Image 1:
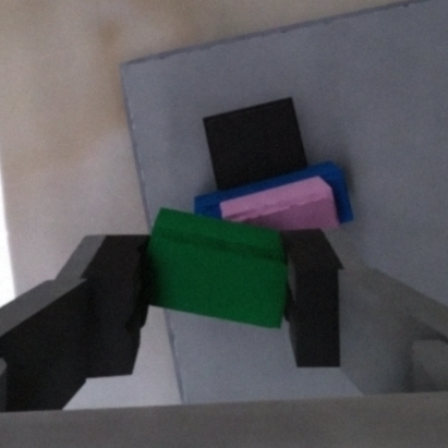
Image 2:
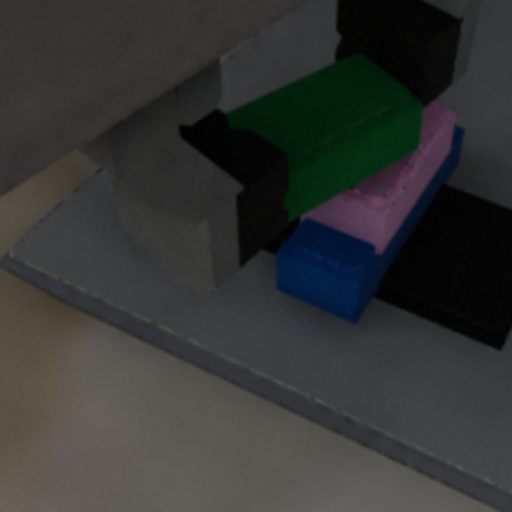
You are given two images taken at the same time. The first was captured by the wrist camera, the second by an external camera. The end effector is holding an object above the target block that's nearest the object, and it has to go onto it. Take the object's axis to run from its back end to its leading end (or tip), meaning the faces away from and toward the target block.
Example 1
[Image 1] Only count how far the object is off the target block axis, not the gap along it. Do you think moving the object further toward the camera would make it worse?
Yes
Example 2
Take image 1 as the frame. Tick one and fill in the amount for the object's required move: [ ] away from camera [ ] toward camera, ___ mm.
Away from camera, 6.2 mm
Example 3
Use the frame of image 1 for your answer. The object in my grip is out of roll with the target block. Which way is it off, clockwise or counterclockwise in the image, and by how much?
Clockwise, by 24°.
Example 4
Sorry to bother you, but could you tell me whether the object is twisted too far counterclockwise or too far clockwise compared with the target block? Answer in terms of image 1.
Clockwise
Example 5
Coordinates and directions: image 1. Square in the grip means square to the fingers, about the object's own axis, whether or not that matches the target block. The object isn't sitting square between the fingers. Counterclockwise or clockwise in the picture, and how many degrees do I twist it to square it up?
Counterclockwise, 12°
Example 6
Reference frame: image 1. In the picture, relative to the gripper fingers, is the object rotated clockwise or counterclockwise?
It's rotated clockwise.
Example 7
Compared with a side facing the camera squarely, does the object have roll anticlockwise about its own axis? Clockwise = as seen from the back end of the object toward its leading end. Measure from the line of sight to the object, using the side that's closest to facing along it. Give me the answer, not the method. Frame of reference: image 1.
no
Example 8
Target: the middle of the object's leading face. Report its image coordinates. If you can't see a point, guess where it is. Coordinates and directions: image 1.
(216, 252)
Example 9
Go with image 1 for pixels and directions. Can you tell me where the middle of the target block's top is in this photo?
(286, 234)
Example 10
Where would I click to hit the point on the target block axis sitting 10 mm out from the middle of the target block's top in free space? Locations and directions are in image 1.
(297, 255)
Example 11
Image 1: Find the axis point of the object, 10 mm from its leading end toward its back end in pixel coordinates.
(216, 279)
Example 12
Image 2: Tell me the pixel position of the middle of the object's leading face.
(311, 163)
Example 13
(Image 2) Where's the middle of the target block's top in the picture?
(384, 137)
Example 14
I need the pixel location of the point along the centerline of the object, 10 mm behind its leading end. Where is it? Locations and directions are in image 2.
(311, 115)
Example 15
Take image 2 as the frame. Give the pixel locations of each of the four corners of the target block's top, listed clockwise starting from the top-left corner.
(385, 82), (451, 106), (383, 201), (308, 172)
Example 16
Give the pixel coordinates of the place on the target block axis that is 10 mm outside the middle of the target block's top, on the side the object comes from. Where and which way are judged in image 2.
(389, 92)
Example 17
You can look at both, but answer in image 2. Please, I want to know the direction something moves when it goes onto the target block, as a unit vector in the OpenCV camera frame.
[-0.10, 0.77, 0.63]
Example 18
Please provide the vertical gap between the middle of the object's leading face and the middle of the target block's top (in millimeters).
6.6
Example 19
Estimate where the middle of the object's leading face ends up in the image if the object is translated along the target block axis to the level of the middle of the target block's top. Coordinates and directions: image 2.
(311, 193)
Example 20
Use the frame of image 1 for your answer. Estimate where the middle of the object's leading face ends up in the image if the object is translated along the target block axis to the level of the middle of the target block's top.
(214, 238)
